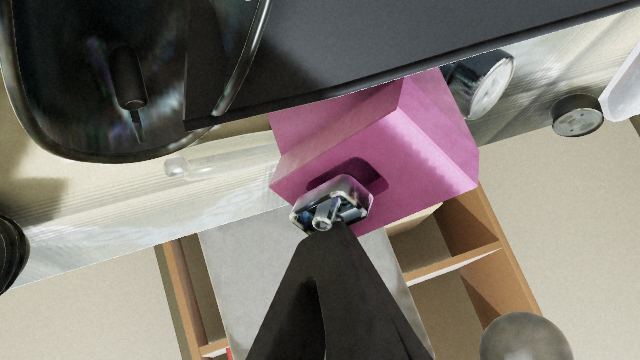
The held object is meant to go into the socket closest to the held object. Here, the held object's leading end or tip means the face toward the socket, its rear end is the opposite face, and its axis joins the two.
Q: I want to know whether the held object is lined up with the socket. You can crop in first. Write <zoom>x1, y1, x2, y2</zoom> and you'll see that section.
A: <zoom>250, 100, 450, 300</zoom>
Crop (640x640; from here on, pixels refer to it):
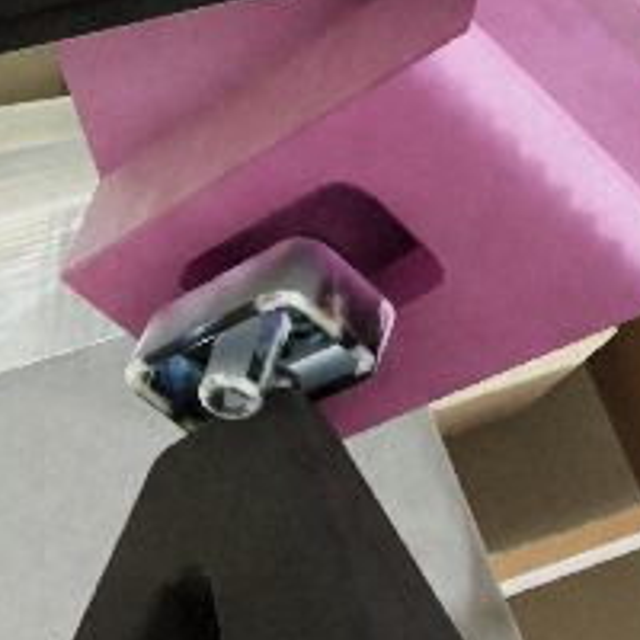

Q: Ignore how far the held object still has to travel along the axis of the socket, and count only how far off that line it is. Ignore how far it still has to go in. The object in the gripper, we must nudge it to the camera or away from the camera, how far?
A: To the camera, 3 mm.

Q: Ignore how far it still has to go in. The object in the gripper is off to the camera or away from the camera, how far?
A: Away from the camera, 3 mm.

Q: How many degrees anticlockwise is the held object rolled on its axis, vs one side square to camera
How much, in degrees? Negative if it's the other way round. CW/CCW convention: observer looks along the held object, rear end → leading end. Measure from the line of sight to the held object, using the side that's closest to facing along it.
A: -35.4

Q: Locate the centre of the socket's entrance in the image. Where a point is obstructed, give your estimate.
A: [308, 277]

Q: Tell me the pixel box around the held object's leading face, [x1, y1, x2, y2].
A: [153, 230, 396, 378]

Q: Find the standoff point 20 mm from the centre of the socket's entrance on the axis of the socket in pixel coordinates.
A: [246, 493]

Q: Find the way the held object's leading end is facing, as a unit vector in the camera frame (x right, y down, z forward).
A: [0.22, -0.73, 0.65]

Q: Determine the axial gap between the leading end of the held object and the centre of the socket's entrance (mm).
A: 2 mm

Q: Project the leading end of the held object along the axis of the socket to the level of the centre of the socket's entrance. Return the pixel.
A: [275, 290]

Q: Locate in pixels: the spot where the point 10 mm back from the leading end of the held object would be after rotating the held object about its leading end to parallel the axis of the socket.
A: [238, 411]
